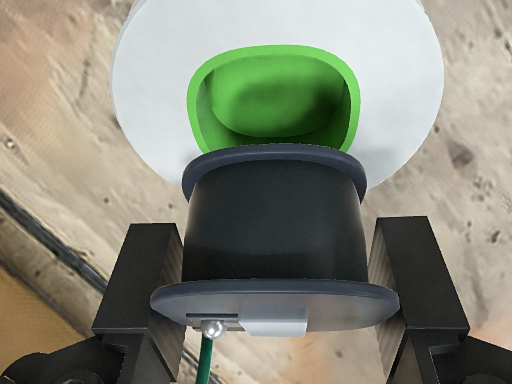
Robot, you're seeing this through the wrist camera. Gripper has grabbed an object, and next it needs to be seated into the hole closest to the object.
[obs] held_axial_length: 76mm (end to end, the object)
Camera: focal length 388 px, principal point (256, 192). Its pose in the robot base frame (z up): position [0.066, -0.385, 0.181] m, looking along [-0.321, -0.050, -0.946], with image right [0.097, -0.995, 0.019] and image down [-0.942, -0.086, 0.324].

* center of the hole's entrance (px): (273, 122)
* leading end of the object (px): (273, 191)
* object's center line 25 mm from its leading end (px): (274, 341)
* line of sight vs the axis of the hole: 41 deg
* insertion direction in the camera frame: [0.04, -0.78, 0.63]
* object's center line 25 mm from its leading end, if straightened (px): (272, 333)
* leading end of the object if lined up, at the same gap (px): (272, 199)
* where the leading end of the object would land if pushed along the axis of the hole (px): (274, 113)
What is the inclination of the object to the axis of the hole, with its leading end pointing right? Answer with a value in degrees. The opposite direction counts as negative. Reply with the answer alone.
-1
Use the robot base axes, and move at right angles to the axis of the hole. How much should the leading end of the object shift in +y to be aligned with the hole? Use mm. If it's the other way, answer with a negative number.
0.0
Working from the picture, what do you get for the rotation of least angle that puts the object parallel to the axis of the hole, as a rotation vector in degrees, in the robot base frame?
[-2, 12, -1]
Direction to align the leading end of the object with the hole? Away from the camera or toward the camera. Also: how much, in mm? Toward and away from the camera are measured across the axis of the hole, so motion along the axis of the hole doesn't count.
away, 2.4 mm
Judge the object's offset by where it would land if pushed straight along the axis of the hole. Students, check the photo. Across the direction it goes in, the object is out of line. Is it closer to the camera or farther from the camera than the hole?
Closer
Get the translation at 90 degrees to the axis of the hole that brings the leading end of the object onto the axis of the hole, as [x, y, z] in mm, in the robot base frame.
[-2.0, 0.0, -1.3]
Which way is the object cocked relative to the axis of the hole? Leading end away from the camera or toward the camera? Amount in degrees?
toward, 12 deg
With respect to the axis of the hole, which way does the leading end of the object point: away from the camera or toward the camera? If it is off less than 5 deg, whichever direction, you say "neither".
toward
